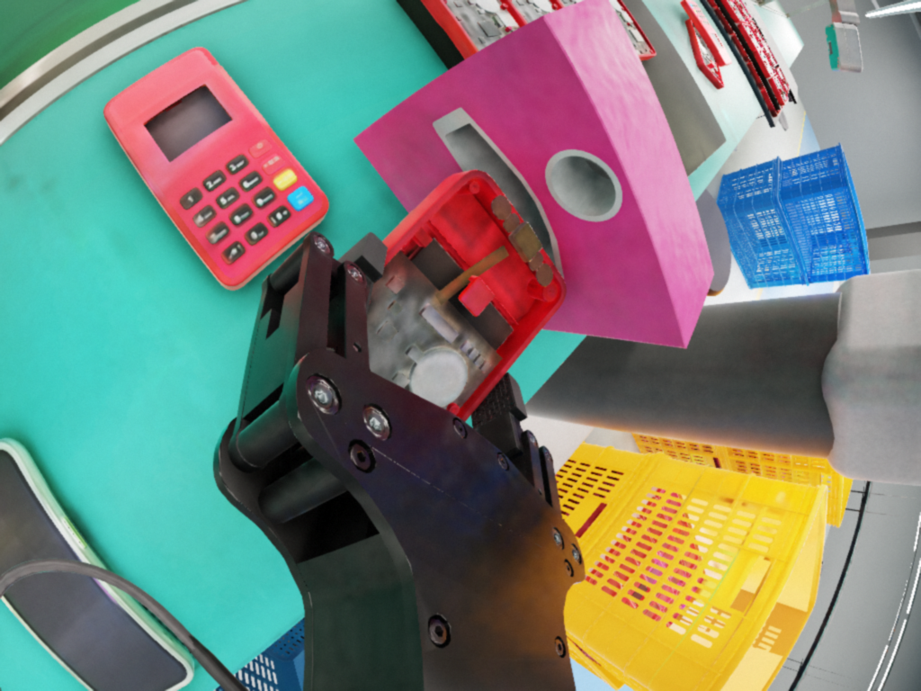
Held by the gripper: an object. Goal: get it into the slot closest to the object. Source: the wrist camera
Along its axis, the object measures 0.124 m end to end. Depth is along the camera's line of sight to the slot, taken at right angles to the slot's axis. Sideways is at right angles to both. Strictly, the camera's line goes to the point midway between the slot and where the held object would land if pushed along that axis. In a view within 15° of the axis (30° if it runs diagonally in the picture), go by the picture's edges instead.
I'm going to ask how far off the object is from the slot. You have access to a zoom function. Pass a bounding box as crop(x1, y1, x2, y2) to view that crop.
crop(230, 0, 670, 440)
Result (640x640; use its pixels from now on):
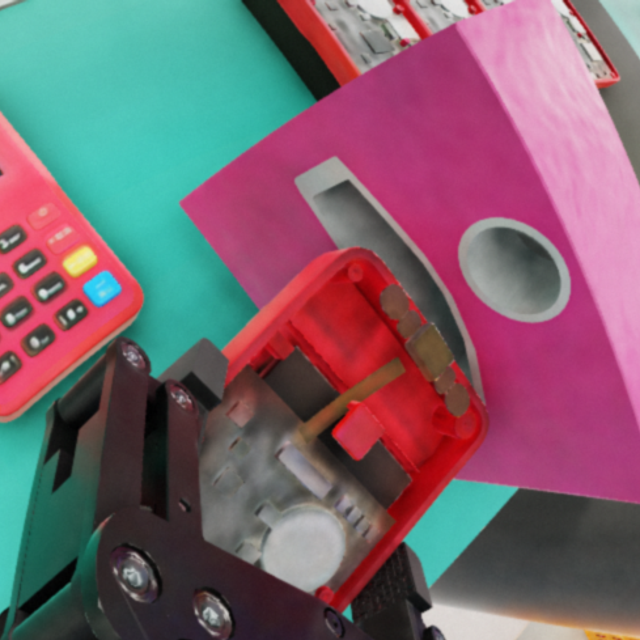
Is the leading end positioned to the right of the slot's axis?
Yes
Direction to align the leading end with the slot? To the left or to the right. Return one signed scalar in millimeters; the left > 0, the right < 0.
11
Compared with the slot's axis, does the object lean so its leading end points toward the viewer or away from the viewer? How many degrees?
Toward, 13 degrees
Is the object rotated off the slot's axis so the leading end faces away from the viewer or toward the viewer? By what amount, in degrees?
Toward, 13 degrees
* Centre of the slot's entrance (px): [405, 291]
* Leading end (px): [427, 335]
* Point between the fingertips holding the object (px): [295, 488]
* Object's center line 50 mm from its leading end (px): [289, 492]
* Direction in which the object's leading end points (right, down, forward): [0.64, -0.76, 0.12]
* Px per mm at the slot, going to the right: 4.1
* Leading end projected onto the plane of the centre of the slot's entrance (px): [440, 320]
